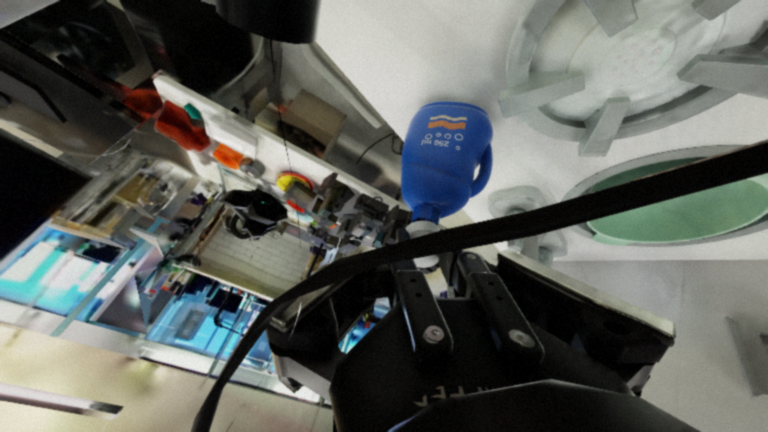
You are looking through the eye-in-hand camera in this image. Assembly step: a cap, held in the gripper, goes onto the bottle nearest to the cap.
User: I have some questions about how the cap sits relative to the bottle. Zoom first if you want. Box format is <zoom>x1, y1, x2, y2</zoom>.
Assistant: <zoom>380, 190, 480, 290</zoom>
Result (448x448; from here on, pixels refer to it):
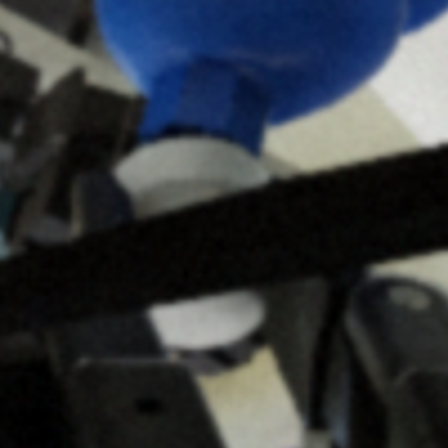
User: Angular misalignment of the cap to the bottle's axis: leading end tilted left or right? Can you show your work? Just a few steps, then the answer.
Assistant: Leading end at (188, 186)
20 mm back along its center line: (198, 296)
If it were straight, that would be at (159, 303)
The difference has a component of 36.2 px right
At about 6.93 px/mm, that's 36.2 / 6.93 = 5.2 mm
Its rear end leans asin(5.2 / 20) = 15° that way, so its leading end points left
So: Left
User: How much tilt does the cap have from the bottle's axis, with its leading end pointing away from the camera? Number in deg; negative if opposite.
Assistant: 12
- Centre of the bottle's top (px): (197, 157)
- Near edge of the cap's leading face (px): (195, 134)
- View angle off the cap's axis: 53°
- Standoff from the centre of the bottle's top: 4.3 mm
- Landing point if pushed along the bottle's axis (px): (193, 163)
